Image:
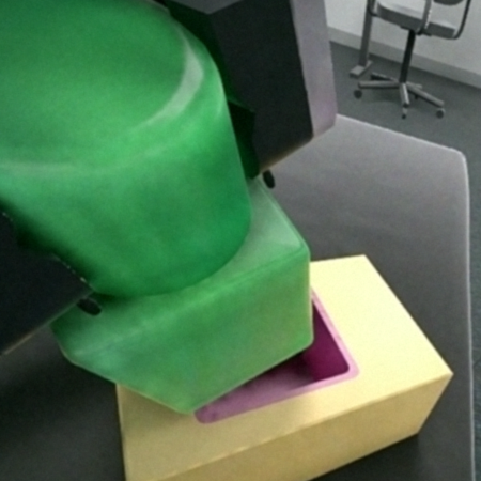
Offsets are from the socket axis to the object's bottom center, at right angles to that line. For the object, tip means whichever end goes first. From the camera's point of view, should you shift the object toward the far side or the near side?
The far side

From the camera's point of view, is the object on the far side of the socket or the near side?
The near side

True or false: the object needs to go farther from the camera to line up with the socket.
True

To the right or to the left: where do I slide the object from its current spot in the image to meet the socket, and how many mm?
To the right, 9.5 mm

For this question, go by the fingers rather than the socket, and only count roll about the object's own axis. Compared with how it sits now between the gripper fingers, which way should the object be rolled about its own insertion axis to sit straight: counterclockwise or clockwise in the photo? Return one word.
counterclockwise

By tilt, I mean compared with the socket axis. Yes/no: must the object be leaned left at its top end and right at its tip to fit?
no

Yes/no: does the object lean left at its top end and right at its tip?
yes

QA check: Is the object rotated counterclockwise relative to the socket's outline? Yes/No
Yes

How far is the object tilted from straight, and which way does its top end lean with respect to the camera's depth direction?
19 degrees, top end toward the camera

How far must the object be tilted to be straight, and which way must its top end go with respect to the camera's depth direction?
19 degrees, top end away from the camera

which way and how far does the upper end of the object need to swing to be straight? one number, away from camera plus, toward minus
+19°
